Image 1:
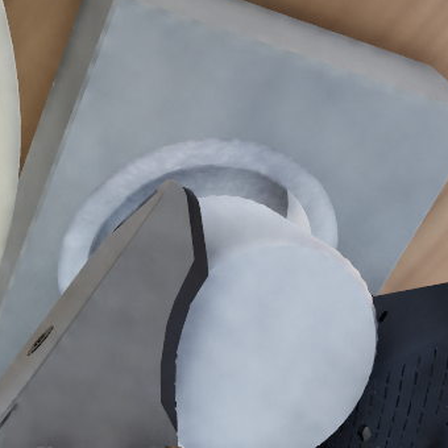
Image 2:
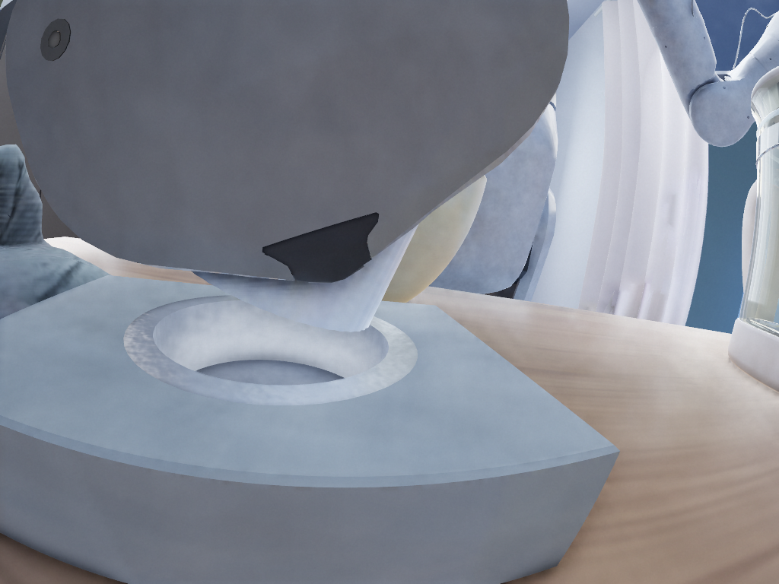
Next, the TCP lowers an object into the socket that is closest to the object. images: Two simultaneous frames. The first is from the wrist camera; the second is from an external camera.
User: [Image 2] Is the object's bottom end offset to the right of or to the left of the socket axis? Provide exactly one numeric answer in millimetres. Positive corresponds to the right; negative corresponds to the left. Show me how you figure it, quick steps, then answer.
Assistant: Leading end at (269, 276), socket at (271, 330)
Gap along the axis ≈ 9.3 mm
Pushed straight in, it lands at (266, 330)
Its miss has a component of 4.7 px to the left
Scale that way ≈ 5.74 px/mm
Offset = 4.7 / 5.74 = 0.8 mm
So: -0.8
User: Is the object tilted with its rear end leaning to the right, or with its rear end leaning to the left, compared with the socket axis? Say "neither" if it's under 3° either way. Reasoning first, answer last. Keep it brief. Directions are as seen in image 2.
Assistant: Leading end at (269, 276)
10 mm back along its center line: (294, 221)
If it were straight, that would be at (275, 216)
The difference has a component of 19.2 px to the right
At about 6.1 px/mm, that's 19.2 / 6.1 = 3.1 mm
Its rear end leans asin(3.1 / 10) = 18° that way, so its leading end points to the left
So: Right
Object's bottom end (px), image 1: (212, 301)
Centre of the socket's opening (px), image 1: (201, 264)
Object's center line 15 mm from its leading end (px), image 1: (245, 335)
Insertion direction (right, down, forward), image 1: [-0.19, -0.51, 0.84]
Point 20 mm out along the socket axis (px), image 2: (281, 212)
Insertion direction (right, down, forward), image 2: [-0.14, 0.97, 0.19]
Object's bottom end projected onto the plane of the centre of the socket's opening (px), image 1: (200, 268)
